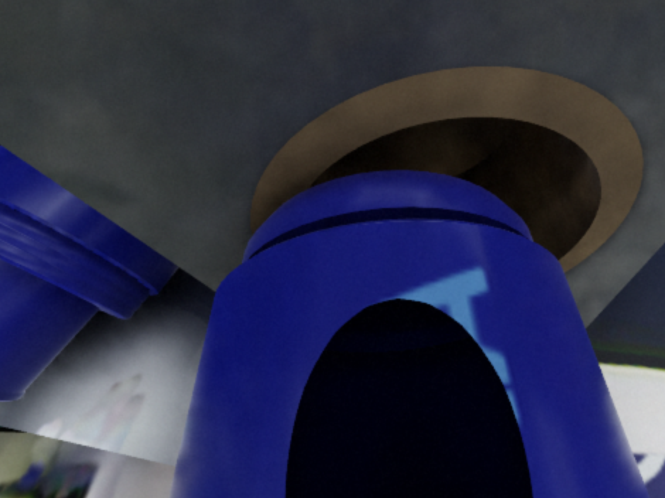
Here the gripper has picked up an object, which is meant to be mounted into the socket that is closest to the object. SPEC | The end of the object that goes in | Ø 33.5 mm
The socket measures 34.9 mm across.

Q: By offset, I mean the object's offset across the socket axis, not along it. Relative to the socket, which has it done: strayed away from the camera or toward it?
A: toward
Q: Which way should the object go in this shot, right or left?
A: It should go right.
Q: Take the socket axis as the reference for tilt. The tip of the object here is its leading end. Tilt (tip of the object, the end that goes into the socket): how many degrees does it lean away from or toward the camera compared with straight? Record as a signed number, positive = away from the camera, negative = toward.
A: -2.2°
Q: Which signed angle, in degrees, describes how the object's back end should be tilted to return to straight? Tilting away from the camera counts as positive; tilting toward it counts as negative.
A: -2.2°
